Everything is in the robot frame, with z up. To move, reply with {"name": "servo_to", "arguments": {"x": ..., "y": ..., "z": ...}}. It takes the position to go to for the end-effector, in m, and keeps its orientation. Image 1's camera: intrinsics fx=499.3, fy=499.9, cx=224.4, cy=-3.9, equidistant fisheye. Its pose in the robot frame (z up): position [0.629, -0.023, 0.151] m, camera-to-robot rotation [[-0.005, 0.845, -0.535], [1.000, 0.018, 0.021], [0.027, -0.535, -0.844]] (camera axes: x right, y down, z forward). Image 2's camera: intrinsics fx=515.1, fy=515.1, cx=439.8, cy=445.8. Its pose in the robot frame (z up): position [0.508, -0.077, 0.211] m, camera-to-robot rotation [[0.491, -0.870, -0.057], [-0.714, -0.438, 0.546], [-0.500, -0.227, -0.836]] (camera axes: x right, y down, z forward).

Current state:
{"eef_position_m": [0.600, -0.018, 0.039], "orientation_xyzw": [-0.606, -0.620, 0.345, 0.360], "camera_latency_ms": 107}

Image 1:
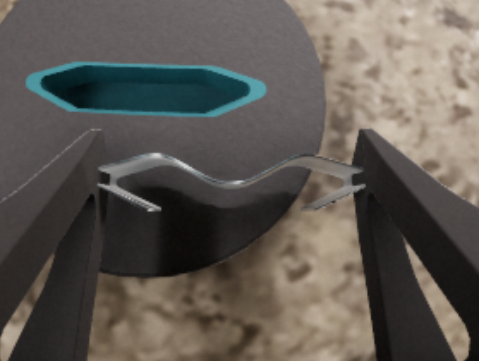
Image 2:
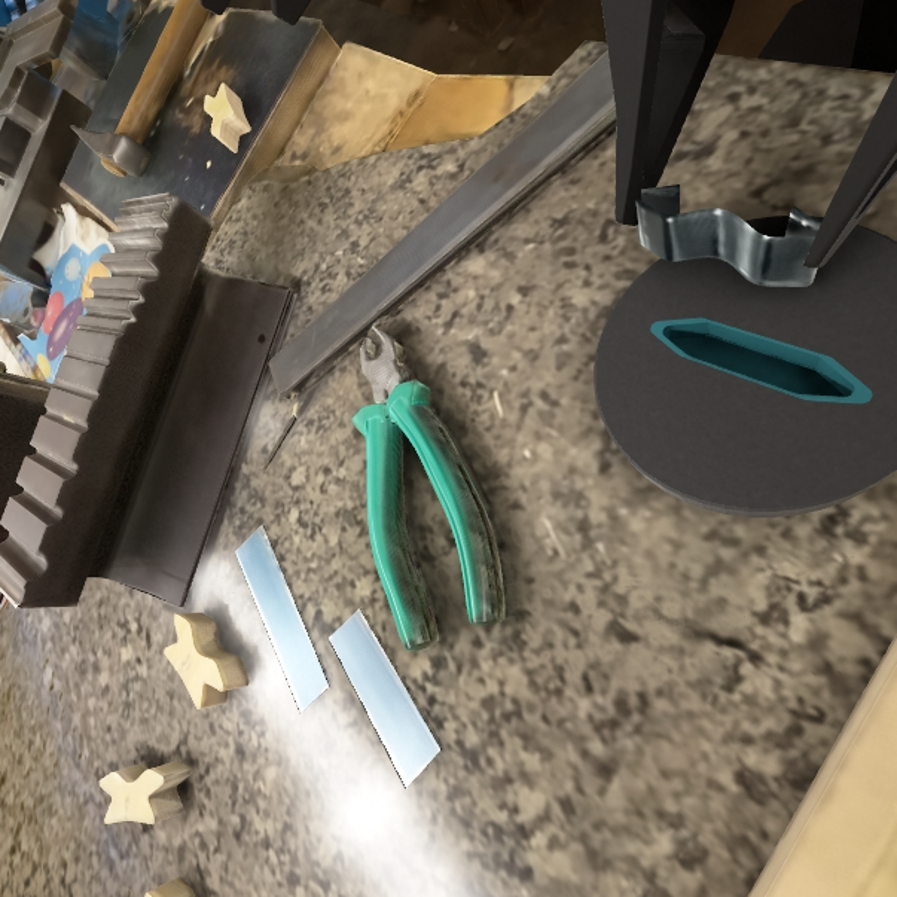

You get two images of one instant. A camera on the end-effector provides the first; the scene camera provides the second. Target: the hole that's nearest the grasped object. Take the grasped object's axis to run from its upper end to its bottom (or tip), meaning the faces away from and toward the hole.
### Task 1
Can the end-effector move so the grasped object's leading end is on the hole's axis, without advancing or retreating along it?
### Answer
{"name": "servo_to", "arguments": {"x": 0.571, "y": -0.043, "z": 0.039}}
